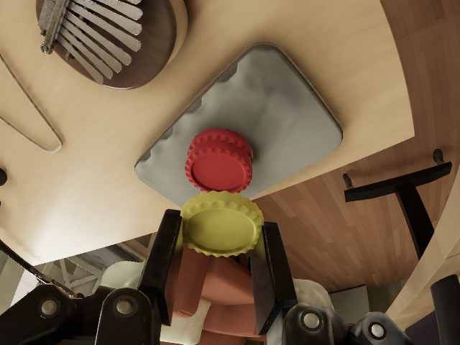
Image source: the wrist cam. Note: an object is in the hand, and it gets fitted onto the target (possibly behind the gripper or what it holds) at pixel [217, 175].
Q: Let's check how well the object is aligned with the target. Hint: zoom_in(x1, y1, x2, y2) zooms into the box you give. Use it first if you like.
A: zoom_in(110, 90, 290, 270)
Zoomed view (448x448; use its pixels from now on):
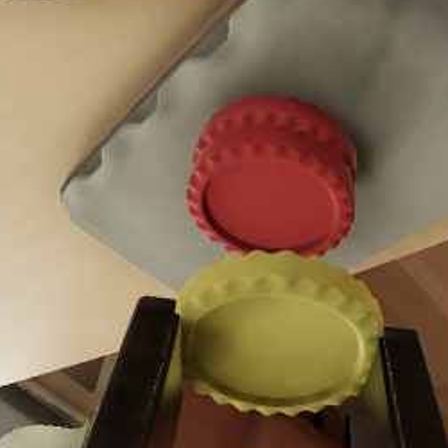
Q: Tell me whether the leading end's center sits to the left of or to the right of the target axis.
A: right
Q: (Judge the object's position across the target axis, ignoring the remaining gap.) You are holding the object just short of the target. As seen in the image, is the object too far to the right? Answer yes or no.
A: Yes
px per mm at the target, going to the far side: 3.7
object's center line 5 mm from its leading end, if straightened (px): (272, 355)
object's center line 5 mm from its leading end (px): (275, 352)
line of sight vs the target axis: 47°
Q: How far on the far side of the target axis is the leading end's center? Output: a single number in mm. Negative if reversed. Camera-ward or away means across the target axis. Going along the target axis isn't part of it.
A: -4.2
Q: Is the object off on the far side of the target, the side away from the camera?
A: No
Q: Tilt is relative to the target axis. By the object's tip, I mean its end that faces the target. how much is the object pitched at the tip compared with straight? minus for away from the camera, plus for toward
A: -9°
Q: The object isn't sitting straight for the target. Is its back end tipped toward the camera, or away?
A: Toward
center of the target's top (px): (268, 211)
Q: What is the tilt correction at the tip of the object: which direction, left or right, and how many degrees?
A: Right, 4°
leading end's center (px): (277, 327)
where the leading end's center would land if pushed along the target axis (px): (296, 200)
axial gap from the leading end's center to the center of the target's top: 27.5 mm
